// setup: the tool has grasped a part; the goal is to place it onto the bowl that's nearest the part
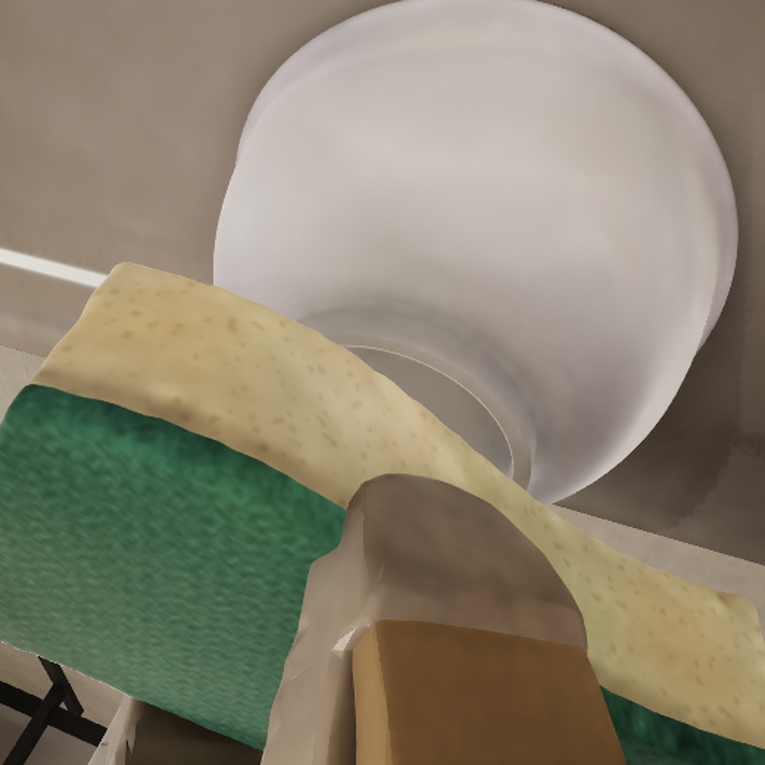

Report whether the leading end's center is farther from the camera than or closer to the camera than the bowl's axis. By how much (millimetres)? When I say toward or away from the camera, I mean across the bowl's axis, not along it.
4.1 mm closer
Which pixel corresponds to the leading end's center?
[340, 526]
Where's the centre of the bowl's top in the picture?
[379, 445]
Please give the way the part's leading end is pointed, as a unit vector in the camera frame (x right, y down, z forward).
[0.22, -0.67, 0.71]
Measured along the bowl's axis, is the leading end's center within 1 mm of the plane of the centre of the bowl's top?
No
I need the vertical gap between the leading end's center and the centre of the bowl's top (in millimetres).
23.1
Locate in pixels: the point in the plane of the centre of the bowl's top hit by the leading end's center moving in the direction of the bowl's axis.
[379, 431]
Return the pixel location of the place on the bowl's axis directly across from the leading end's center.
[340, 540]
